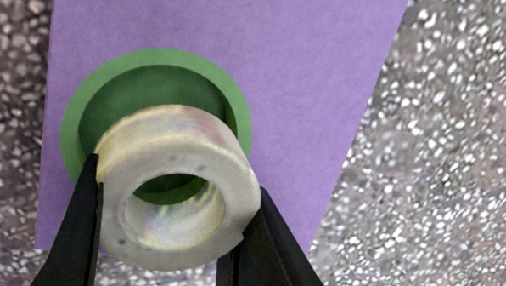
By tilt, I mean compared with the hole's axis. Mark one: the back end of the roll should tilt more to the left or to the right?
right
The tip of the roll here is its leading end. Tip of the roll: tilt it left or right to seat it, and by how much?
Left by 4°
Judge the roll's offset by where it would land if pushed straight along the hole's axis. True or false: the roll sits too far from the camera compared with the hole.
True
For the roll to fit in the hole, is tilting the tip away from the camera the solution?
Yes
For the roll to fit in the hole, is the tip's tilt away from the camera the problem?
No
